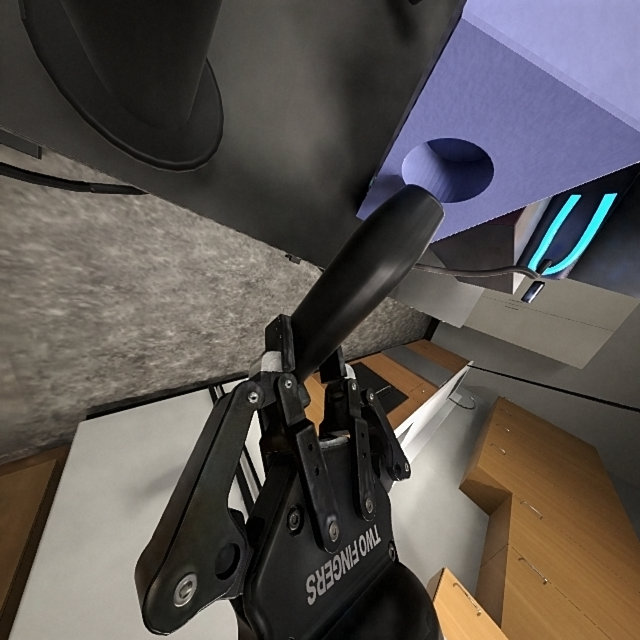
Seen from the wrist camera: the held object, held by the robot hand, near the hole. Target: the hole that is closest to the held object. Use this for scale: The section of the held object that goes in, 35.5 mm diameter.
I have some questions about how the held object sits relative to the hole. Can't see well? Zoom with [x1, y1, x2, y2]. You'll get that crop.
[220, 50, 600, 430]
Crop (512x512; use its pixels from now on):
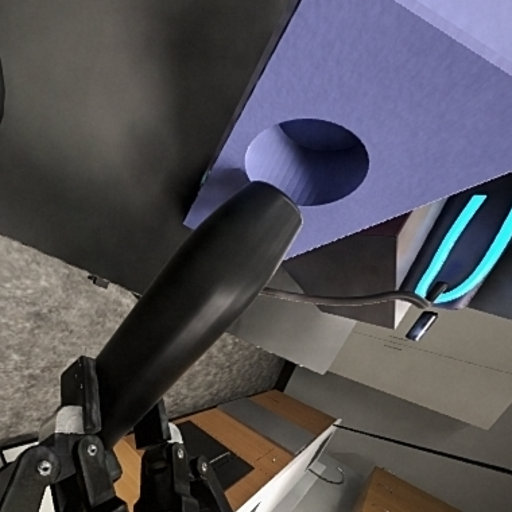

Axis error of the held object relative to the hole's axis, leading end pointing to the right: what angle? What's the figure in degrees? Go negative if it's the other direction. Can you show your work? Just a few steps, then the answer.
Leading end at (277, 202)
50 mm back along its center line: (185, 309)
If it were straight, that would be at (213, 327)
The difference has a component of 34.4 px to the left
At about 2.39 px/mm, that's 34.4 / 2.39 = 14.4 mm
Its tail end leans asin(14.4 / 50) = 17° that way, so its leading end points to the right
So: 17

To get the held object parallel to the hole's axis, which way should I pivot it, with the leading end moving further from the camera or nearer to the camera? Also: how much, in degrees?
further, 13°

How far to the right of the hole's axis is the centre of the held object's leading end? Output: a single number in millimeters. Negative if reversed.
-1.9

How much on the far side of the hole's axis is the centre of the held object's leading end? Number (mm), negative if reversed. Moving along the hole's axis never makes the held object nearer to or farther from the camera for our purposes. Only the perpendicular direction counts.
4.8

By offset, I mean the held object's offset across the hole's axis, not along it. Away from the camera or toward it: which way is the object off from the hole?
away
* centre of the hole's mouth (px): (299, 170)
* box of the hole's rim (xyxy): [245, 118, 369, 206]
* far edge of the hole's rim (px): (282, 202)
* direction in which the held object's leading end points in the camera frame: [0.58, -0.70, -0.41]
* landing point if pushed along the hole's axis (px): (289, 178)
